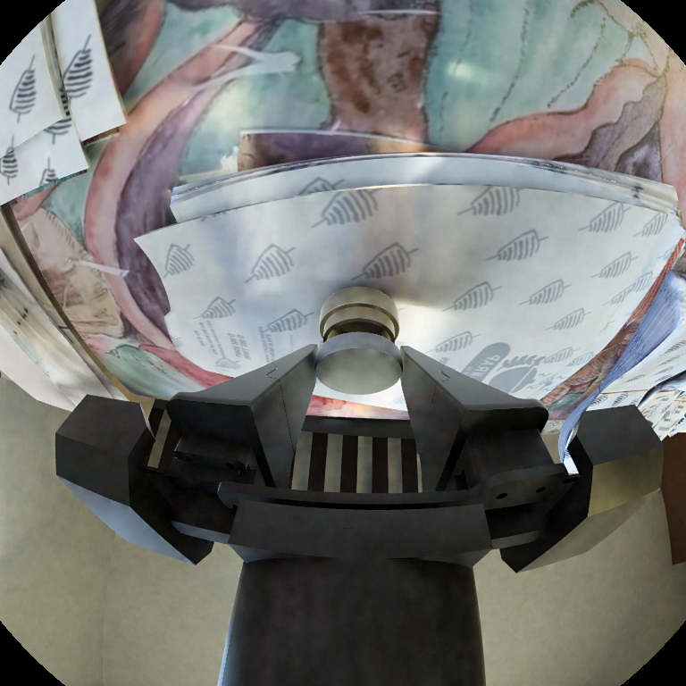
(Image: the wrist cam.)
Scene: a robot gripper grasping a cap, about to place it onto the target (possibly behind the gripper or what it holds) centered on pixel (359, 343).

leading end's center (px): [358, 359]
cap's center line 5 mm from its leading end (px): [358, 368]
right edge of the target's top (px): [395, 343]
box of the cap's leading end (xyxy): [315, 331, 401, 381]
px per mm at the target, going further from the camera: 1.4
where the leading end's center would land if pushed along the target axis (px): [359, 347]
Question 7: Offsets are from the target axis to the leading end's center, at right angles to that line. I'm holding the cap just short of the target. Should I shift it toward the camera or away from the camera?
I should shift it toward the camera.
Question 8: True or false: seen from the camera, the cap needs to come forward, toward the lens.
True
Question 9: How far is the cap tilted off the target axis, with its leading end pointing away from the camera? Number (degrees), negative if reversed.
-1
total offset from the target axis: 3 mm
